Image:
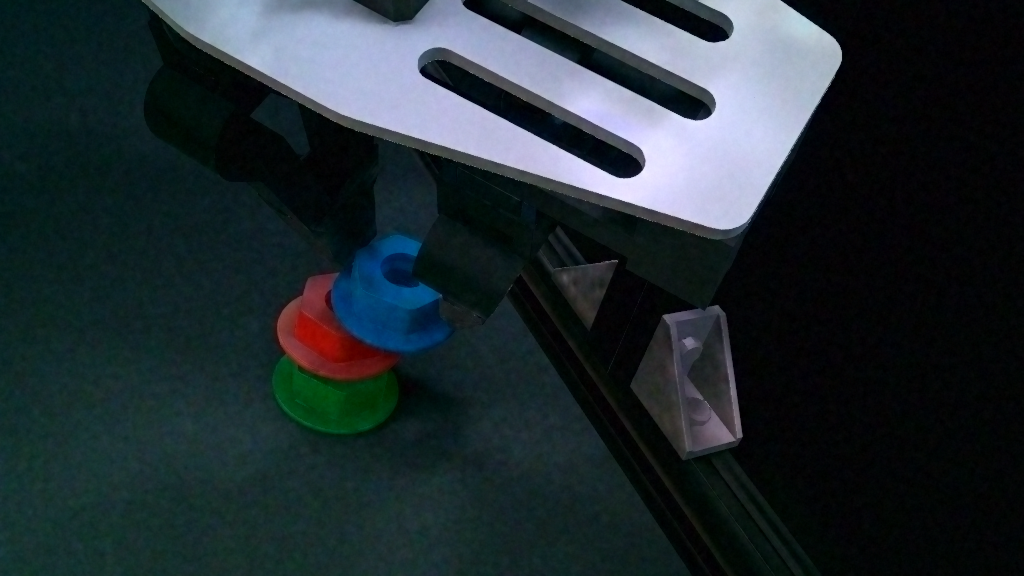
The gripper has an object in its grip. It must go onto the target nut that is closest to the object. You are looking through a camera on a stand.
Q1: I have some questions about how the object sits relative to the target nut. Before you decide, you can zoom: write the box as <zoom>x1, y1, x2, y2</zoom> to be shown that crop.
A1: <zoom>190, 120, 510, 440</zoom>
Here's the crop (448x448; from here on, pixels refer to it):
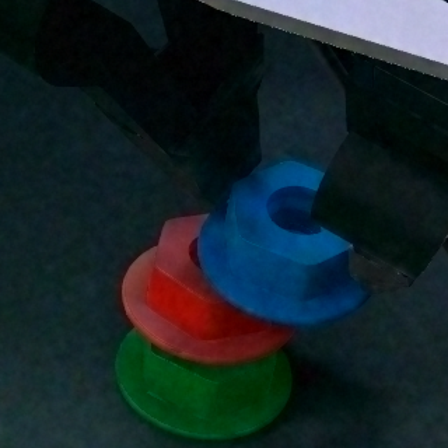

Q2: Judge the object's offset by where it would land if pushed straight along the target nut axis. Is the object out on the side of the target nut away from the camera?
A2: No

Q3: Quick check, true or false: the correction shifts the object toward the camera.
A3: False

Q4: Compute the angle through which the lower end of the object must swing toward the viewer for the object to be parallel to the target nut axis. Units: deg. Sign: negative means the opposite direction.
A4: 4.4

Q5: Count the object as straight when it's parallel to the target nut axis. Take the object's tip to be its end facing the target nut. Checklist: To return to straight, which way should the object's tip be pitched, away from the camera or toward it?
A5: The tip should be pitched 4.4° toward the camera.

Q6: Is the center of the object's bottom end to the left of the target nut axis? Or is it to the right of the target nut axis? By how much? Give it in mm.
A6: Right, 12 mm

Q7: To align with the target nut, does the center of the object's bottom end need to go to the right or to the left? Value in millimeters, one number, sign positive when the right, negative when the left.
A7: -12

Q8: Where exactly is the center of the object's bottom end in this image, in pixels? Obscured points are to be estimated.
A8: (289, 257)

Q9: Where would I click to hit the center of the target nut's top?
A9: (221, 253)

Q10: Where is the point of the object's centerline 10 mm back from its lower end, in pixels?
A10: (298, 220)

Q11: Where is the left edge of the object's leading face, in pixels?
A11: (198, 238)

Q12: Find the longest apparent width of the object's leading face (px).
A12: 184 px

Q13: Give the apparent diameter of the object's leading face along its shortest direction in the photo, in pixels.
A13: 131 px

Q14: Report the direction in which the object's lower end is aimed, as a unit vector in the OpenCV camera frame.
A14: [-0.23, 0.69, 0.69]

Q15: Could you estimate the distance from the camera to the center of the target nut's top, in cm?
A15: 28.6 cm

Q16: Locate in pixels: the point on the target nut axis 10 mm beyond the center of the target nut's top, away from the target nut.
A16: (230, 214)

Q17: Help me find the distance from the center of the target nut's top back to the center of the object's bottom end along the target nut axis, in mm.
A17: 4 mm

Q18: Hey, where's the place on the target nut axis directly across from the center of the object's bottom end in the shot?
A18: (225, 237)

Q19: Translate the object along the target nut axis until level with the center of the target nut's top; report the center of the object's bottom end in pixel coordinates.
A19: (285, 273)

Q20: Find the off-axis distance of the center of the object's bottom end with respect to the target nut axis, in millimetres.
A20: 13 mm
